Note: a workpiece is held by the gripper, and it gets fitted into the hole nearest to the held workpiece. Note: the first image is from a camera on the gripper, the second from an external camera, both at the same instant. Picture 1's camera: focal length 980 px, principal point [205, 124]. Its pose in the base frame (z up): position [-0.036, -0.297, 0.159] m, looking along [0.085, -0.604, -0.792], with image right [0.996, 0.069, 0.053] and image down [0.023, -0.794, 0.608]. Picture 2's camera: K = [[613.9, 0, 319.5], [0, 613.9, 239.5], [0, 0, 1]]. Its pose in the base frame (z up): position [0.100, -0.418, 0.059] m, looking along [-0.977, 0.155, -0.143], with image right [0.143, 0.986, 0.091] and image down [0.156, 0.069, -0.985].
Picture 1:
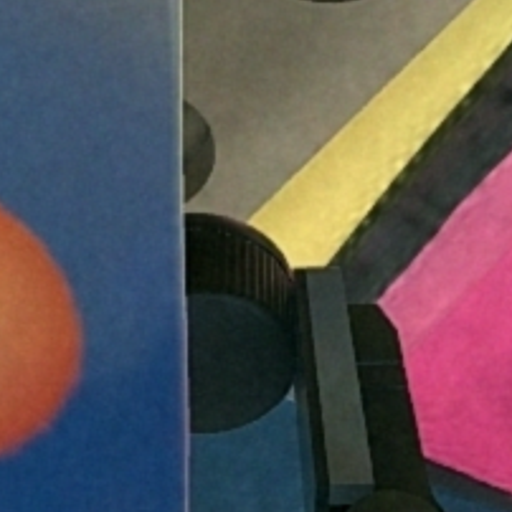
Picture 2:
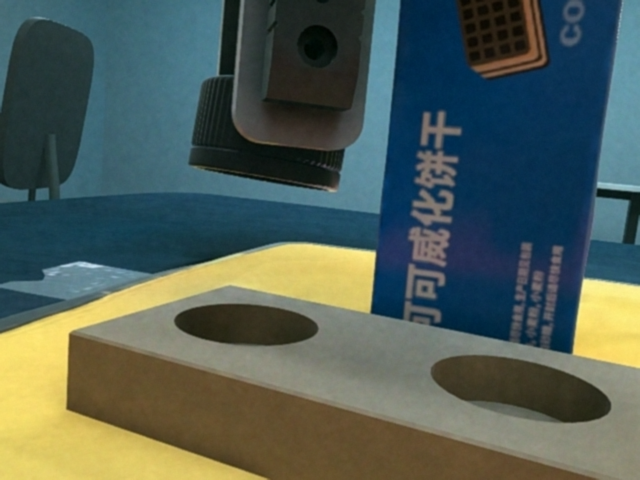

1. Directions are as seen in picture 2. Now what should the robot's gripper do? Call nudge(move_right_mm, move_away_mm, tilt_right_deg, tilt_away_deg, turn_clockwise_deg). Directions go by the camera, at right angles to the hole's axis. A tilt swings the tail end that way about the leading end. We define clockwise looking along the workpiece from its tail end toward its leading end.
nudge(-1.1, 11.3, -5, -5, 0)

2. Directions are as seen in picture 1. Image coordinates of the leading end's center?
[197, 287]

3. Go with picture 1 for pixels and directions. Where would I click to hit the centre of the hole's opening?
[127, 155]

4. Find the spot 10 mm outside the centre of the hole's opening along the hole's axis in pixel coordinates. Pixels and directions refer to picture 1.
[127, 191]

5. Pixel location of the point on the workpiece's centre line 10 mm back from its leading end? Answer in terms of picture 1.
[195, 332]

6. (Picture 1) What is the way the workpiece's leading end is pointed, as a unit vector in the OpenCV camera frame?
[0.02, -0.53, 0.85]

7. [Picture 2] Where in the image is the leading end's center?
[263, 179]

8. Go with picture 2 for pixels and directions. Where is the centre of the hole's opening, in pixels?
[247, 322]

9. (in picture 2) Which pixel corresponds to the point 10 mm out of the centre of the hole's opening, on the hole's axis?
[250, 279]

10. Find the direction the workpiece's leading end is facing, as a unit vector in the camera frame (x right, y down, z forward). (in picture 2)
[-0.17, 0.98, 0.05]

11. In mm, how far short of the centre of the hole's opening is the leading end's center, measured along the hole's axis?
33.1 mm

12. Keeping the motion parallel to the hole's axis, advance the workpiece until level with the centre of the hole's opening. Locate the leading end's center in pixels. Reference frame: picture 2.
[251, 338]

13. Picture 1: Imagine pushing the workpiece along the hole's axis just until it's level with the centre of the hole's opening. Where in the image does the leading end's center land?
[189, 154]

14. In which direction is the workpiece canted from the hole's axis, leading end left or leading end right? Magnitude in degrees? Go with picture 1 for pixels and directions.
4° right

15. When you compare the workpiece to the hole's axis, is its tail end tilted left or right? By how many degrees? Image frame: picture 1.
4° left
